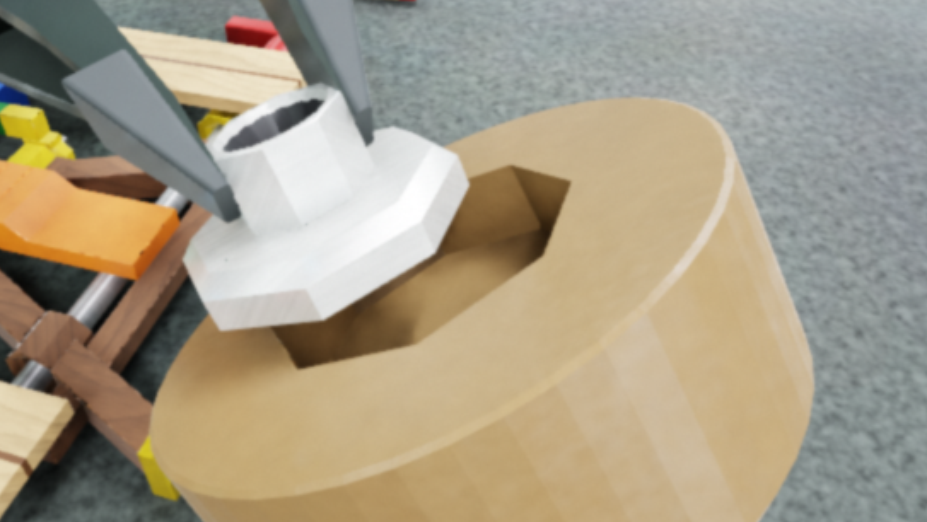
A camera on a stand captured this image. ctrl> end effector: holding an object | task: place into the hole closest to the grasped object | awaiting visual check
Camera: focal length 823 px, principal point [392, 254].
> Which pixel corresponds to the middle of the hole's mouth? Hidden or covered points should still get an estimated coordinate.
[414, 256]

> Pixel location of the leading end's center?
[330, 238]

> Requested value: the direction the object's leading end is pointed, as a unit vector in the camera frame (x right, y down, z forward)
[0.38, 0.80, 0.46]

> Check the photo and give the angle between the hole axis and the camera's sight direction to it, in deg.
68.0

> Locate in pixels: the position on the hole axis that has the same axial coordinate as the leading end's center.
[394, 222]

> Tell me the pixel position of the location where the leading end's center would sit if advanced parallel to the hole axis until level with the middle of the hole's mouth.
[350, 270]

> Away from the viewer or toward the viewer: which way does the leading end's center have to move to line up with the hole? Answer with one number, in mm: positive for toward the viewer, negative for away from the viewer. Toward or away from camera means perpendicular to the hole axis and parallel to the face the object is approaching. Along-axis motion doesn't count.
9.5

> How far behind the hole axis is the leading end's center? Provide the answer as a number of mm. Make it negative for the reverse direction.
9.5

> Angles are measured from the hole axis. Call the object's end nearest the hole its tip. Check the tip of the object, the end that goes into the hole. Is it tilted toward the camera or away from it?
Away from it

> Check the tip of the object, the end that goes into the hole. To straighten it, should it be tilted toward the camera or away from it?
Toward the camera

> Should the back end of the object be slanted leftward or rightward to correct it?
It should be slanted leftward.

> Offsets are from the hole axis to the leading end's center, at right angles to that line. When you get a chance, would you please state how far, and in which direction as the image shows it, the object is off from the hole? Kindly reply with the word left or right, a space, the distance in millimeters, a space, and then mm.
left 10.2 mm

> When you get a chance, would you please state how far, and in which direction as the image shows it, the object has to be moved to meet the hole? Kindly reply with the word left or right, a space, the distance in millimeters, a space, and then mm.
right 10.2 mm
